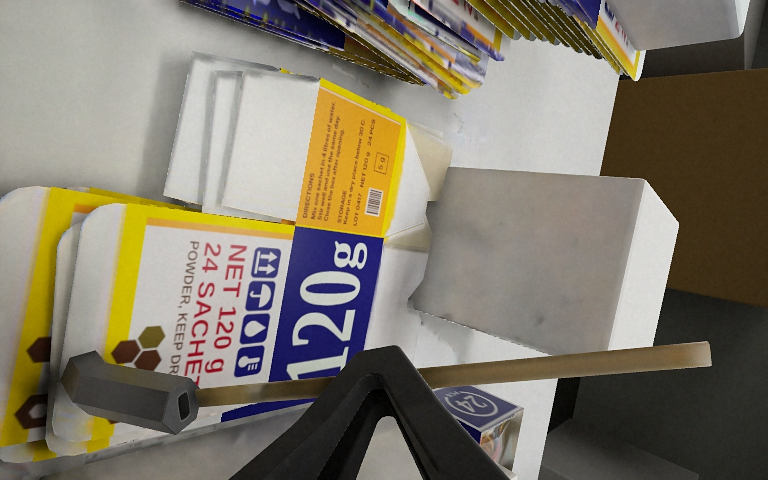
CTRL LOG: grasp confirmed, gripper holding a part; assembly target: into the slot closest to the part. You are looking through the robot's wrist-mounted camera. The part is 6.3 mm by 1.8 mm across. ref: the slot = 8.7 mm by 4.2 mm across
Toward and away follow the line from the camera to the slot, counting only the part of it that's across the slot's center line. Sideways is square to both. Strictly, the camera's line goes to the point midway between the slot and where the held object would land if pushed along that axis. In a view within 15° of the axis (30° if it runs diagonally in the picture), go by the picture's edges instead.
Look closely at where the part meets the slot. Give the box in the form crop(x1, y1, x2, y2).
crop(160, 350, 280, 470)
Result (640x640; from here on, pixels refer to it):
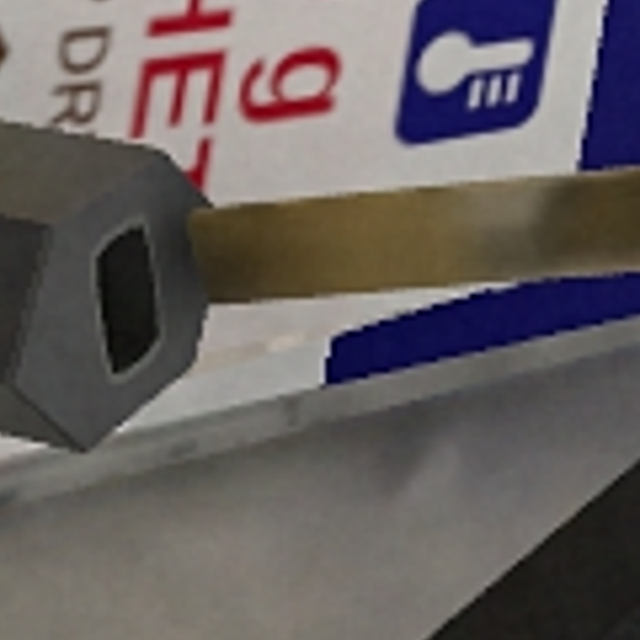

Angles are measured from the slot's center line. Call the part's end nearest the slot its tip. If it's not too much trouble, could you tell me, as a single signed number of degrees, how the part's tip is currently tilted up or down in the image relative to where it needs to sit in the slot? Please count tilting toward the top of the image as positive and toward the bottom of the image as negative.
-12.4°

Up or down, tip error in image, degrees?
Down 12.4°

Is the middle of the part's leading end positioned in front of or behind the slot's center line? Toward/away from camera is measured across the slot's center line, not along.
behind

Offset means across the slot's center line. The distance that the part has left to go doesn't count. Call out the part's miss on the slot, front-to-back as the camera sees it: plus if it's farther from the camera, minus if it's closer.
+2.9 mm
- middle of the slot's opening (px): (128, 299)
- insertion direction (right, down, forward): [-0.95, -0.04, 0.31]
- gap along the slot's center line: 0.23 cm
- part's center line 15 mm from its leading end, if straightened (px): (405, 295)
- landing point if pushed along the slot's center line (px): (177, 251)
